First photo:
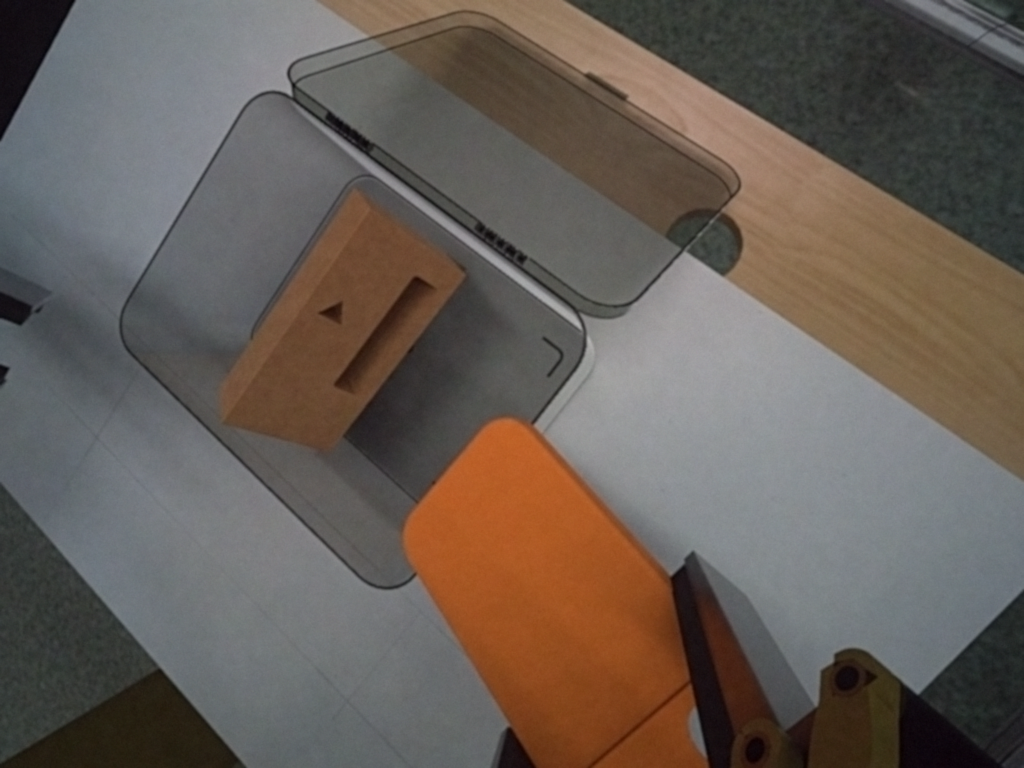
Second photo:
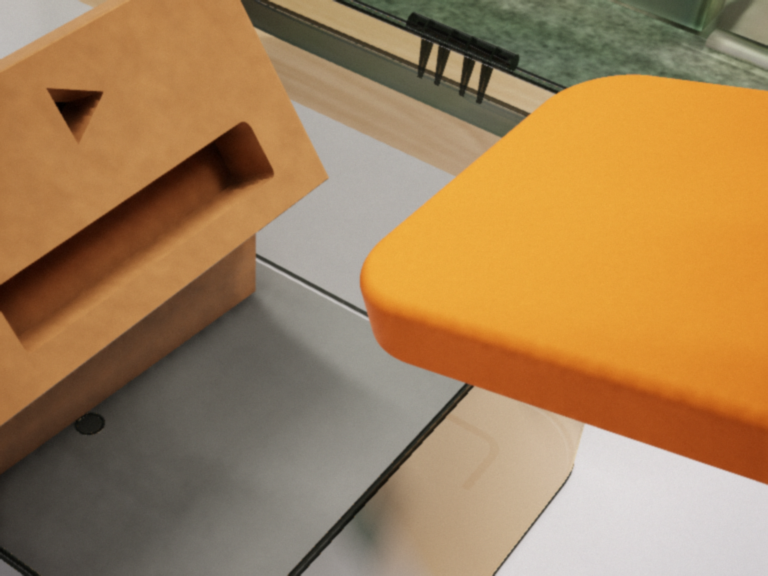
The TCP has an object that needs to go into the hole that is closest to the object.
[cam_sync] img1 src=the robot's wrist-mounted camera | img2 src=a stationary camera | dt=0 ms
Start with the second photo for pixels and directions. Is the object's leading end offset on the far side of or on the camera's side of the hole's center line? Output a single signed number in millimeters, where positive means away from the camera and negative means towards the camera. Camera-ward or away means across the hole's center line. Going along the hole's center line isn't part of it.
+0.4
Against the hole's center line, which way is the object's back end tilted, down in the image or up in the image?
down
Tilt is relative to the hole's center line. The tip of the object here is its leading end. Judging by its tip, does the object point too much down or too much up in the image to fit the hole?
up
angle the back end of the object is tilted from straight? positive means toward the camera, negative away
-7°
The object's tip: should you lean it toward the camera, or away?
away
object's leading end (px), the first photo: x=452, y=470
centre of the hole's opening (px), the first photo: x=384, y=338
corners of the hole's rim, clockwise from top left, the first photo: x=415, y=274, x=438, y=289, x=356, y=395, x=332, y=386
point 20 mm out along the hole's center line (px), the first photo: x=394, y=357
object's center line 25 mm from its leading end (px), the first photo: x=487, y=518
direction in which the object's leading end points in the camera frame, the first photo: [-0.60, -0.65, 0.46]
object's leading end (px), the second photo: x=470, y=191
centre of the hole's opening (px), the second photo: x=144, y=228
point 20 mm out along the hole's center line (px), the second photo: x=191, y=223
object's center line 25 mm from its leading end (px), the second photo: x=596, y=218
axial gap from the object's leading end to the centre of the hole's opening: 106.8 mm
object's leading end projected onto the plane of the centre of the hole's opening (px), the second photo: x=146, y=228
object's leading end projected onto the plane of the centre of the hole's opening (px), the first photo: x=385, y=337
